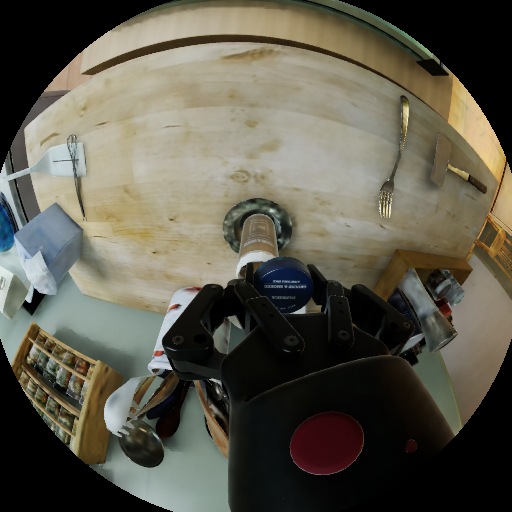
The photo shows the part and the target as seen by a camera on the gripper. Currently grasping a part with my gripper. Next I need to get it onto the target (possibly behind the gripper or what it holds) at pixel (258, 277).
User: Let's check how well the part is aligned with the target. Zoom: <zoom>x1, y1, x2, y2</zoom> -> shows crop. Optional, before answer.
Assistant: <zoom>180, 190, 330, 340</zoom>
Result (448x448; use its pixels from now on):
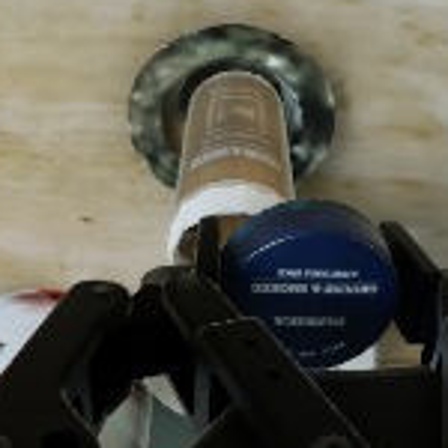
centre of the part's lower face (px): [303, 275]
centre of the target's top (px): [234, 260]
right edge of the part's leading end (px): [388, 266]
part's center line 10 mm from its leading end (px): [308, 296]
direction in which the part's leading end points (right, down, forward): [-0.02, -0.47, 0.88]
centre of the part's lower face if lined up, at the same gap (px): [234, 309]
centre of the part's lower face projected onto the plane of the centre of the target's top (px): [297, 226]
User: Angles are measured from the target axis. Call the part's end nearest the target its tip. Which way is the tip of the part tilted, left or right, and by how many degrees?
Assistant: Left, 3 degrees
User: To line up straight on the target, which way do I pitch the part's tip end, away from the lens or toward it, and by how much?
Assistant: Toward the lens, 10°
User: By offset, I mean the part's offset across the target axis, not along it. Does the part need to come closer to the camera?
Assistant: No.
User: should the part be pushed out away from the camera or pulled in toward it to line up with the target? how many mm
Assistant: pushed out away from the camera, 13.5 mm
